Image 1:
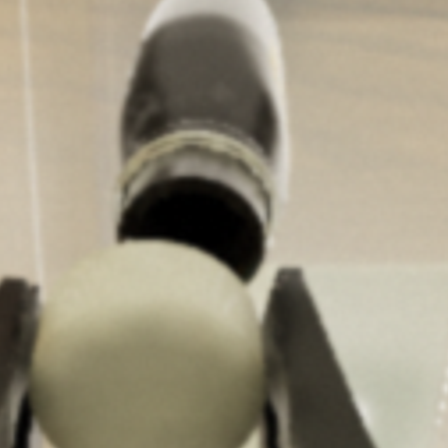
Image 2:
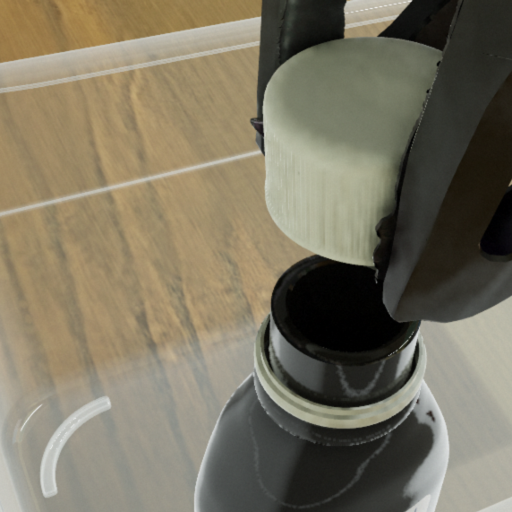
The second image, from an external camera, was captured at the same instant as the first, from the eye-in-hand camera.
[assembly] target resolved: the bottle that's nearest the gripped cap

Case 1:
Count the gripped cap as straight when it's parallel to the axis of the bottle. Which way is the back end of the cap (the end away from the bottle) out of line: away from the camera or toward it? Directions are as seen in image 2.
Away from the camera
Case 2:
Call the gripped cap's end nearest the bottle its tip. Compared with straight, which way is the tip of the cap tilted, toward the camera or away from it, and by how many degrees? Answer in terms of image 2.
Toward the camera, 4°
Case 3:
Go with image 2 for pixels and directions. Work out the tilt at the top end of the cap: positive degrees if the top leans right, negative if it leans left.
-5°
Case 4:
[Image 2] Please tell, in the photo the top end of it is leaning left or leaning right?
left
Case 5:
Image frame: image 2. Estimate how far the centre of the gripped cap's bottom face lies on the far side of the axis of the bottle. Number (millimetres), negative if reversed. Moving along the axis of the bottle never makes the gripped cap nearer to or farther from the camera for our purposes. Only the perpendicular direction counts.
-3
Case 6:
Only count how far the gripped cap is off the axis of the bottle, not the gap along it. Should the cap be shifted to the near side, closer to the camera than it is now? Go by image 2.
No
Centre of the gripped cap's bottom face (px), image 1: (149, 335)
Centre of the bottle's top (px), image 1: (190, 245)
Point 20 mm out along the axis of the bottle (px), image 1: (178, 311)
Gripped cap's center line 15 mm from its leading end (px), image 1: (146, 400)
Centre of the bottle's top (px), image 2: (347, 303)
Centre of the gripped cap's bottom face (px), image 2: (374, 194)
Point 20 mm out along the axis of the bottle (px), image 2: (359, 213)
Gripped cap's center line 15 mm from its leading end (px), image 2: (378, 98)
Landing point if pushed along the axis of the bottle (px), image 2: (356, 318)
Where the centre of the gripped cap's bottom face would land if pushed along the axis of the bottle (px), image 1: (169, 244)
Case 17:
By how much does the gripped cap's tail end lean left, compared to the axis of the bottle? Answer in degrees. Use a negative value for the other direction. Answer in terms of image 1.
-5
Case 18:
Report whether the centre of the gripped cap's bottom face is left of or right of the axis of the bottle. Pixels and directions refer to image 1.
Left
